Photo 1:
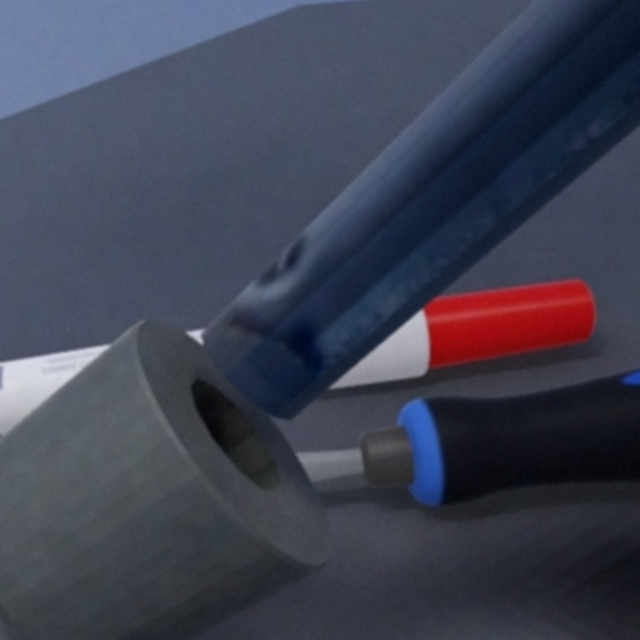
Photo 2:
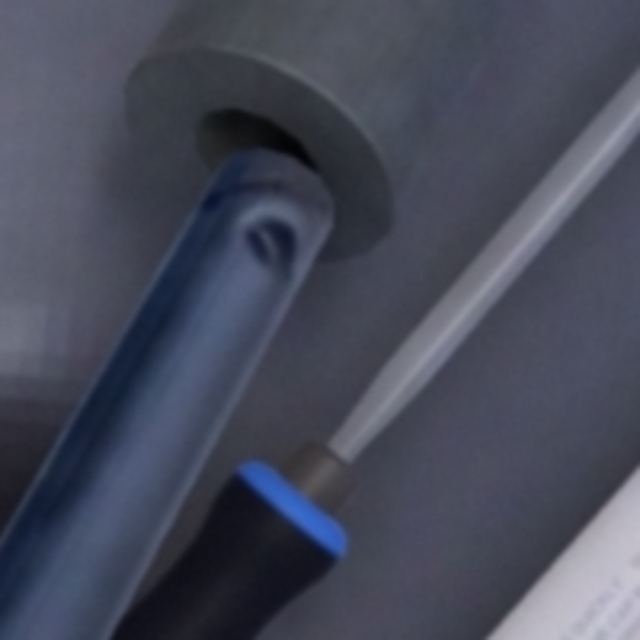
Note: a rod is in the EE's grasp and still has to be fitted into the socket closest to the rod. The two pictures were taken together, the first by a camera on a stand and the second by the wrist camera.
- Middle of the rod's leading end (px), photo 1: (248, 373)
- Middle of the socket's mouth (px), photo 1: (236, 434)
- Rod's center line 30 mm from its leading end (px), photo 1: (485, 154)
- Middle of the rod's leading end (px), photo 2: (274, 196)
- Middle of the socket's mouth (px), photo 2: (256, 159)
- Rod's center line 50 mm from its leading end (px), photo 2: (89, 526)
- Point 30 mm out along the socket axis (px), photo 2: (132, 355)
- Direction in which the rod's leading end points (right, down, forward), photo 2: [0.44, -0.72, 0.54]
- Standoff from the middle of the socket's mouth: 0.50 cm
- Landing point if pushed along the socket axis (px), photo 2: (294, 165)
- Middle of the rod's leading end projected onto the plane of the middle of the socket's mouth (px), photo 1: (212, 399)

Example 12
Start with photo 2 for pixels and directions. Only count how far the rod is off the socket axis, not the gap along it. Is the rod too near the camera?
Yes

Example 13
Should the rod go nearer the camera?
No

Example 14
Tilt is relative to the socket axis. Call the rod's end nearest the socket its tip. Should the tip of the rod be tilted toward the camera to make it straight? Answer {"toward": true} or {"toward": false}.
{"toward": true}

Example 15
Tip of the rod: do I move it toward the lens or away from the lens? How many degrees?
Toward the lens, 7°

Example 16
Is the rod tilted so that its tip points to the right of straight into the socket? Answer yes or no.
no

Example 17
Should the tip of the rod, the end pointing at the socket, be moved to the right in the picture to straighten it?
Yes

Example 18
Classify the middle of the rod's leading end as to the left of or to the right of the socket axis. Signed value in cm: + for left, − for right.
-0.40

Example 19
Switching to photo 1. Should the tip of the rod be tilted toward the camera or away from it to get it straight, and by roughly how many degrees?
Toward the camera, 4°

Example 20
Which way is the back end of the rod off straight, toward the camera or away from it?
Toward the camera, by 4°.
